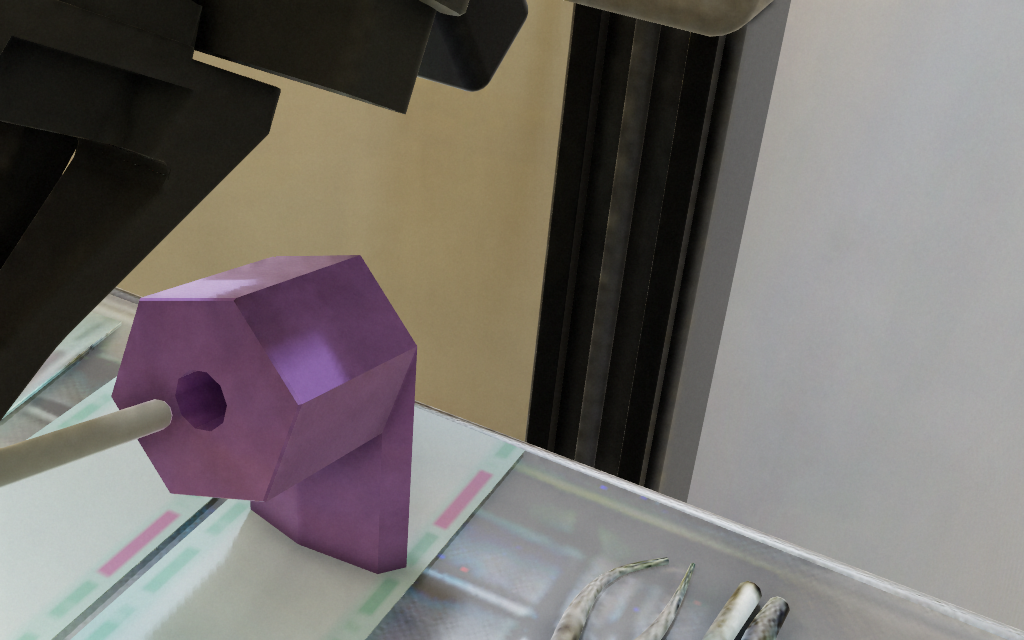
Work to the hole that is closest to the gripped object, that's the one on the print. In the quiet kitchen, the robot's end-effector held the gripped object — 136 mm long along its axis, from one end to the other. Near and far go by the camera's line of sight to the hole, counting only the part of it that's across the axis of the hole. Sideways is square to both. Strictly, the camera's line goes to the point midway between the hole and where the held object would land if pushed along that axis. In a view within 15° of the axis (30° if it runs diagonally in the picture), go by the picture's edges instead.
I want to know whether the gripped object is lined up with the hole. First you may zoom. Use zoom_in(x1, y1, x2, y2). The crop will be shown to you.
zoom_in(10, 310, 250, 550)
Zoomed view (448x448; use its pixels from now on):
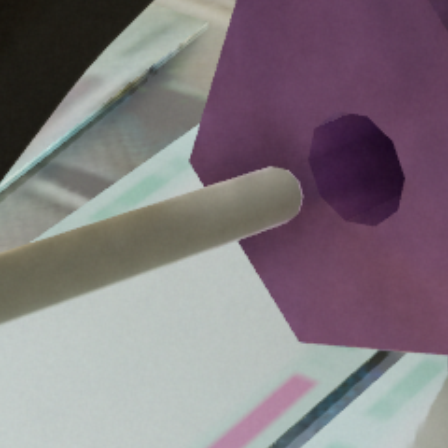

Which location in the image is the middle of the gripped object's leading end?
[284, 192]

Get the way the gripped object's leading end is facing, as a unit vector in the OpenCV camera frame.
[0.45, -0.17, 0.88]

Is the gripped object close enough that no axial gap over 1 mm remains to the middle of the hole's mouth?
No

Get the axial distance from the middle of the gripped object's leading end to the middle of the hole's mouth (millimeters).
4.8

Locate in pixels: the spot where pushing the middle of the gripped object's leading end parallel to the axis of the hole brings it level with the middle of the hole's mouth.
[318, 177]

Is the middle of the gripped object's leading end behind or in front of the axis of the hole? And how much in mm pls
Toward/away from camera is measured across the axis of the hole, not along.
4.7 mm behind

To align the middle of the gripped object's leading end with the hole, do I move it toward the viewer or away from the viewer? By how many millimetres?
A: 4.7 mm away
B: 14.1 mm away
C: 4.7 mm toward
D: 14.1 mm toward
C

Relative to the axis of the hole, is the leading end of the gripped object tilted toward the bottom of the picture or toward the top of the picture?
Down

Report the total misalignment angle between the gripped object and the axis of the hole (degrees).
4
